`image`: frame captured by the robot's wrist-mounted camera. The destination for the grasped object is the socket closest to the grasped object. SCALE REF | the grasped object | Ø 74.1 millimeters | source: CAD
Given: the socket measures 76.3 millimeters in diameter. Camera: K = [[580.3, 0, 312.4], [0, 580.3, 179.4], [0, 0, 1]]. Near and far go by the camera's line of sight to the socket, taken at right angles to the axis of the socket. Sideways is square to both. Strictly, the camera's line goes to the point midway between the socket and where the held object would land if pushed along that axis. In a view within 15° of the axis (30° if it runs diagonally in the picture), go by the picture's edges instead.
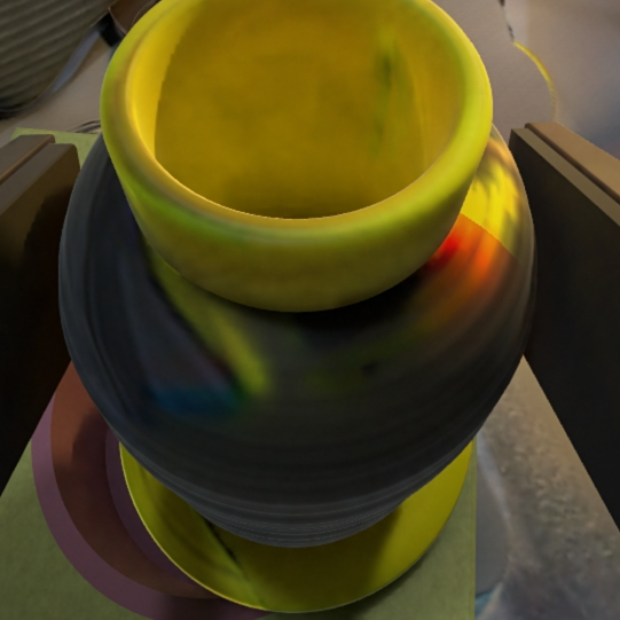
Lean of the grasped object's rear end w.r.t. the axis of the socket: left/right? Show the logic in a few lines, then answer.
Leading end at (297, 395)
50 mm back along its center line: (290, 307)
If it were straight, that would be at (263, 307)
The difference has a component of 22.5 px right
At about 7.13 px/mm, that's 22.5 / 7.13 = 3.2 mm
Its rear end leans asin(3.2 / 50) = 4° that way, so its leading end points left
Final answer: right

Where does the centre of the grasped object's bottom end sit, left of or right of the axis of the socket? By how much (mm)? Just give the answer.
right, 12.7 mm

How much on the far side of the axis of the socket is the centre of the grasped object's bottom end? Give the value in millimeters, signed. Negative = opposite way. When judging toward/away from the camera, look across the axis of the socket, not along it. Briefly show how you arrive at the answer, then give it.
Leading end at (297, 395), socket at (222, 387)
Gap along the axis ≈ 3.5 mm
Pushed straight in, it lands at (298, 399)
Its miss has a component of 53.3 px toward the camera
Scale that way ≈ 4.5 px/mm
Offset = 53.3 / 4.5 = 11.8 mm
Final answer: -11.8
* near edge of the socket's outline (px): (316, 558)
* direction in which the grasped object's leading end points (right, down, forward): [0.00, 0.56, 0.83]
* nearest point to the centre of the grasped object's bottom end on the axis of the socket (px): (219, 382)
